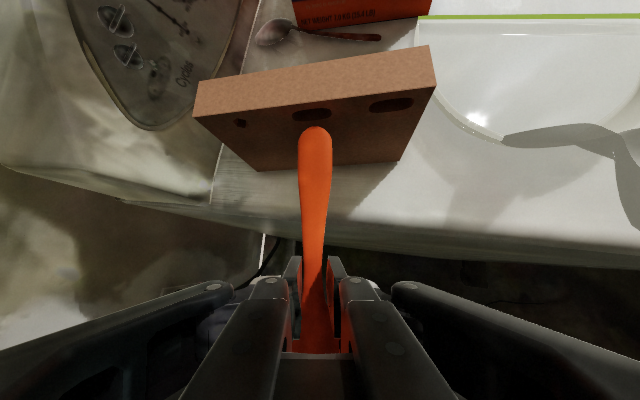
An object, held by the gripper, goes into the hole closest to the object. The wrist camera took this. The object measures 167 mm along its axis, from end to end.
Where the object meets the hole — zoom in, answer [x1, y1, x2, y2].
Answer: [240, 40, 440, 240]
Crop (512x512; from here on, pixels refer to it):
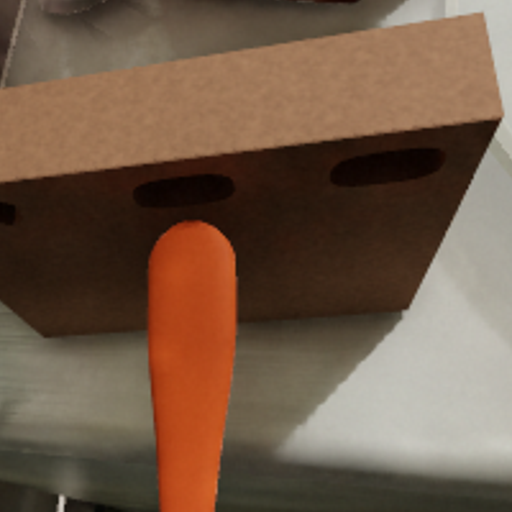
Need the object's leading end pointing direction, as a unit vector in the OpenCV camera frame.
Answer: [-0.01, -0.99, 0.16]
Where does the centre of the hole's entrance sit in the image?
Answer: [183, 192]
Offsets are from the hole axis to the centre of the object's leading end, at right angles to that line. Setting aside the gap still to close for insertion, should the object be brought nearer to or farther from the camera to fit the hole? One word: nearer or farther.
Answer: nearer
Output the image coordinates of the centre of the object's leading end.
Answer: [191, 225]
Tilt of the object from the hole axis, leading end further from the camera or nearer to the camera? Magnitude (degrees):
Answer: 7° nearer
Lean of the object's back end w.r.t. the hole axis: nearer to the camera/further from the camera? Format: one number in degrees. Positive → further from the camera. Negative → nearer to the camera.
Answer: 7
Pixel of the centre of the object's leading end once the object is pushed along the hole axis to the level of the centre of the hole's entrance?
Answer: [191, 203]
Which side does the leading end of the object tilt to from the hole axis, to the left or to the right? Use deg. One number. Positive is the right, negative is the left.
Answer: 0
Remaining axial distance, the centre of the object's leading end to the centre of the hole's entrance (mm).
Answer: 6.9 mm
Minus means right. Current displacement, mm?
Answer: -2.2 mm
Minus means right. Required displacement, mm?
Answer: 2.2 mm
